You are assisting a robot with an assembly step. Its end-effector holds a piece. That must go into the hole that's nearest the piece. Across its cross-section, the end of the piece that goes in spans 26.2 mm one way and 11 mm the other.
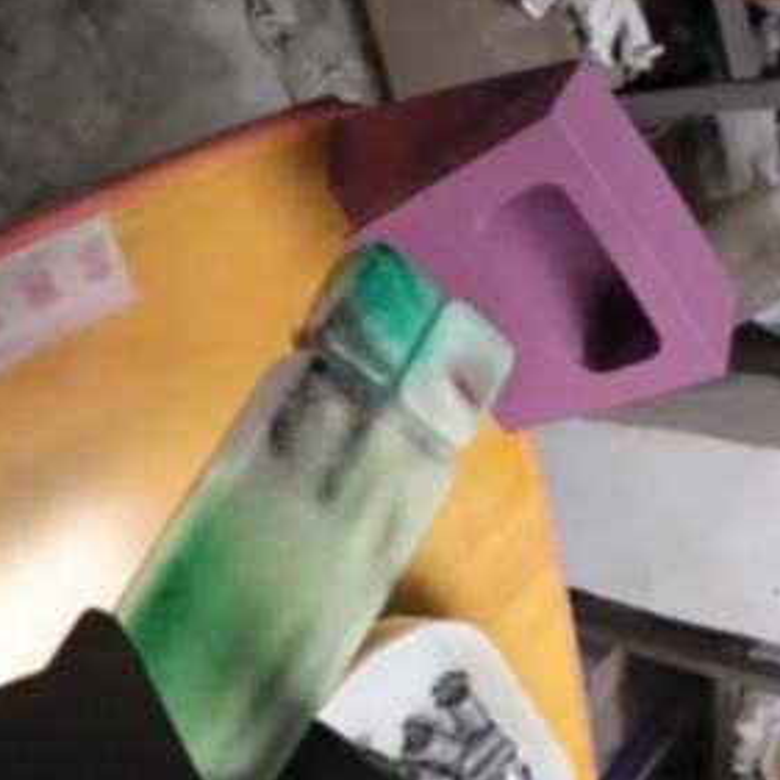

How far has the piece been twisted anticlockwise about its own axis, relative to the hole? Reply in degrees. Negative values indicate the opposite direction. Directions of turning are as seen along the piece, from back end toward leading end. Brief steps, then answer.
Across its leading end, its midline runs from [370, 236] to [501, 350]
Matched to the hole, that would run from [371, 236] to [499, 351]
So it's rolled about 2° anticlockwise
Final answer: 2
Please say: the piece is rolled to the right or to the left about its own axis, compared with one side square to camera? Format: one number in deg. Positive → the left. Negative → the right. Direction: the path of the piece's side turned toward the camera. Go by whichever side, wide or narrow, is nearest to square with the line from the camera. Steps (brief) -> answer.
Across its leading end, its midline runs from [370, 236] to [501, 350]
Square to the camera, that would run from [358, 249] to [519, 343]
So it's rolled about 24° to the right
Final answer: -24
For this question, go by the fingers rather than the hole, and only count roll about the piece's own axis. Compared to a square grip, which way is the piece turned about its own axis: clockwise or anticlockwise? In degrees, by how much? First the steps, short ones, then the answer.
Across its leading end, its midline runs from [370, 236] to [501, 350]
Square in the fingers, that would run from [368, 237] to [504, 350]
So it's rolled about 3° clockwise
Final answer: Clockwise, 3 degrees
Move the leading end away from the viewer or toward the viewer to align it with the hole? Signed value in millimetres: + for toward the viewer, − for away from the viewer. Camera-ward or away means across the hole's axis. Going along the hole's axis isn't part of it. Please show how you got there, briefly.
Leading end at [439, 295], hole at [573, 286]
Gap along the axis ≈ 10.5 mm
Pushed straight in, it lands at [467, 252]
Its miss has a component of 22.7 px away from the viewer
Scale that way ≈ 5.5 px/mm
Offset = 22.7 / 5.5 = 4.1 mm
Final answer: 4.1
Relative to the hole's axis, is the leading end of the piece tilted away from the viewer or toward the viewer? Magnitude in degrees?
Toward, 20 degrees
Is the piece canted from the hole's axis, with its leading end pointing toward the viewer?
Yes
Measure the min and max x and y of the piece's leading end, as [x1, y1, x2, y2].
[357, 233, 515, 351]
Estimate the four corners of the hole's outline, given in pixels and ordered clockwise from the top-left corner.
[468, 221], [553, 175], [672, 352], [586, 379]
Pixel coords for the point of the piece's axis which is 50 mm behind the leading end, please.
[237, 633]
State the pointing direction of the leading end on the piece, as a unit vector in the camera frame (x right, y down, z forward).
[0.52, -0.82, 0.25]
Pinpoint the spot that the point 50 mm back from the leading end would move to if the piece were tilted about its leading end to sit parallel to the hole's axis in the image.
[228, 608]
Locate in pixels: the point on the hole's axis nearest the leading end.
[552, 333]
